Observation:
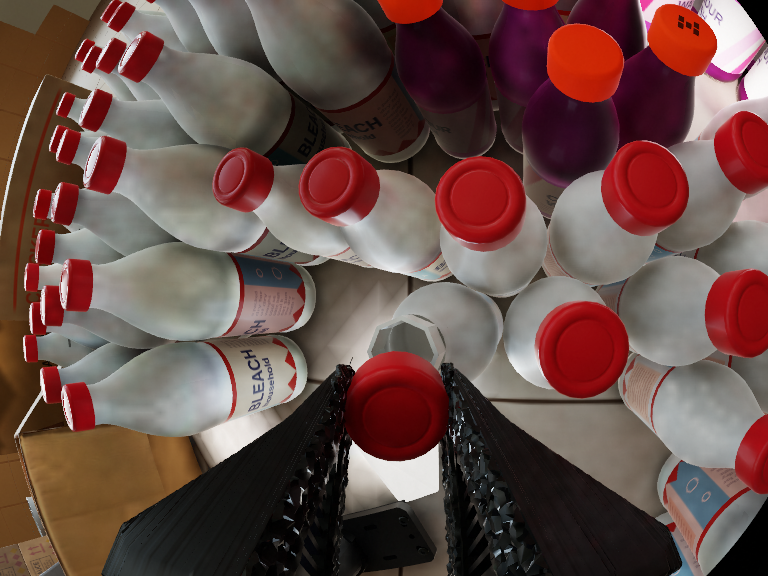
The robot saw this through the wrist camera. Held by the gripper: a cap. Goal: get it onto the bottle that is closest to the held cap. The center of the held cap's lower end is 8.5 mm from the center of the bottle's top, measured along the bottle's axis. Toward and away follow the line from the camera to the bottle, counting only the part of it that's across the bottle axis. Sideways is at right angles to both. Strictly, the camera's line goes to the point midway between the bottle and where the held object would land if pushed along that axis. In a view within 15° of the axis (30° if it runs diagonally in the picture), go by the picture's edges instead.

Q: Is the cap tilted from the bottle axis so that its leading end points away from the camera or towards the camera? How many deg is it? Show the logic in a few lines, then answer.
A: Leading end at (396, 398)
10 mm back along its center line: (396, 412)
If it were straight, that would be at (384, 407)
The difference has a component of 7.3 px towards the camera
At about 3.3 px/mm, that's 7.3 / 3.3 = 2.2 mm
Its rear end leans asin(2.2 / 10) = 13° that way, so its leading end points away from the camera
So: 13 degrees away

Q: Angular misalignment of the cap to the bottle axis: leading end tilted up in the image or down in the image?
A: Up

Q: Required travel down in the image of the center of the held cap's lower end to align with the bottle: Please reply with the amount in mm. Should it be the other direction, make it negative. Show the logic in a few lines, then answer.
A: Leading end at (396, 398), bottle at (401, 353)
Gap along the axis ≈ 8.5 mm
Pushed straight on, it lands at (405, 391)
Its miss has a component of 35.2 px down in the image
Scale that way ≈ 3.11 px/mm
Offset = 35.2 / 3.11 = 11.3 mm
So: -11.3
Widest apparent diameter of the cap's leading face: 98 px
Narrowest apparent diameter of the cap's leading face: 89 px
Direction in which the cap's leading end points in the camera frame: [0.04, -0.06, 1.00]
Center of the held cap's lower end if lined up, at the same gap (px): (392, 357)
